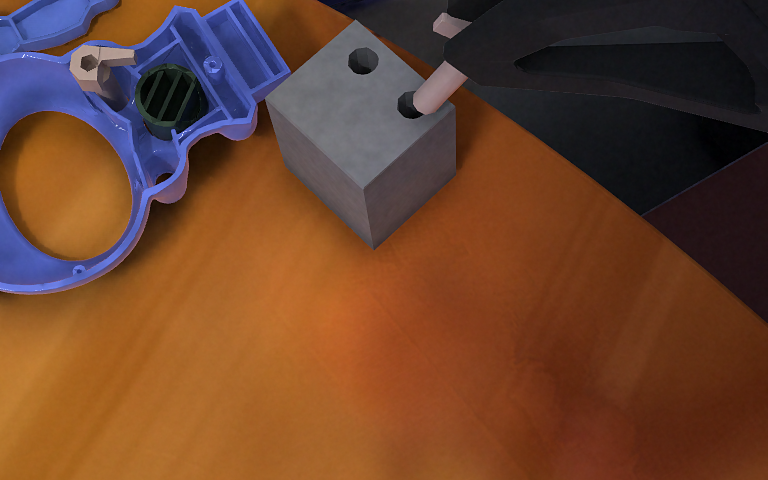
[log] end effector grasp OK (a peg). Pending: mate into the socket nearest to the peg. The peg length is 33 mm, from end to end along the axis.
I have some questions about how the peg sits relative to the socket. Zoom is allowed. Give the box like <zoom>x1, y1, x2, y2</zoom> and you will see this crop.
<zoom>360, 30, 470, 140</zoom>
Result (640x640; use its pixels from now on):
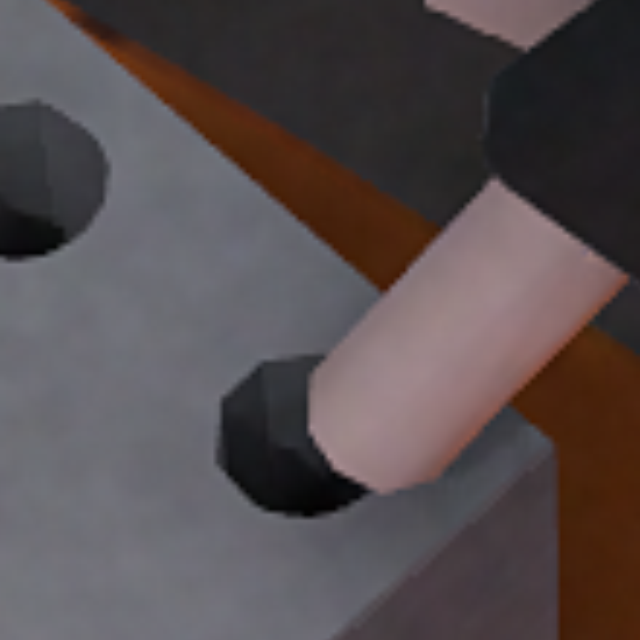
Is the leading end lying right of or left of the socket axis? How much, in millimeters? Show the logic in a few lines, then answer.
Leading end at (379, 418), socket at (305, 434)
Gap along the axis ≈ 3.1 mm
Pushed straight in, it lands at (381, 455)
Its miss has a component of 75.3 px right
Scale that way ≈ 24.64 px/mm
Offset = 75.3 / 24.64 = 3.1 mm
Answer: right, 3.1 mm
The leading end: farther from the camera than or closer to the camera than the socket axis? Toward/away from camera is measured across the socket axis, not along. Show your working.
Leading end at (379, 418), socket at (305, 434)
Gap along the axis ≈ 3.1 mm
Pushed straight in, it lands at (381, 455)
Its miss has a component of 25.9 px closer to the camera
Scale that way ≈ 21.87 px/mm
Offset = 25.9 / 21.87 = 1.2 mm
Answer: closer
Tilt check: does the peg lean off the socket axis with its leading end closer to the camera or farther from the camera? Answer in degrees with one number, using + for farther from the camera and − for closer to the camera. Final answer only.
4
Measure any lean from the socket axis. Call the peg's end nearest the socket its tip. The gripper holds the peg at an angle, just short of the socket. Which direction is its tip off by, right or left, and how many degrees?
Left, 24 degrees
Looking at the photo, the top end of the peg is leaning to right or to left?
right
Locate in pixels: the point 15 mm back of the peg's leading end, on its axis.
(528, 261)
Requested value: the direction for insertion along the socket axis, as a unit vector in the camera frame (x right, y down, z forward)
[0.06, 0.37, 0.93]
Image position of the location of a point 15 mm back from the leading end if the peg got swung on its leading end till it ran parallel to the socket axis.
(369, 232)
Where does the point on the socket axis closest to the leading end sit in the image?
(302, 397)
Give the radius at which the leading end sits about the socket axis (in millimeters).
3.3 mm
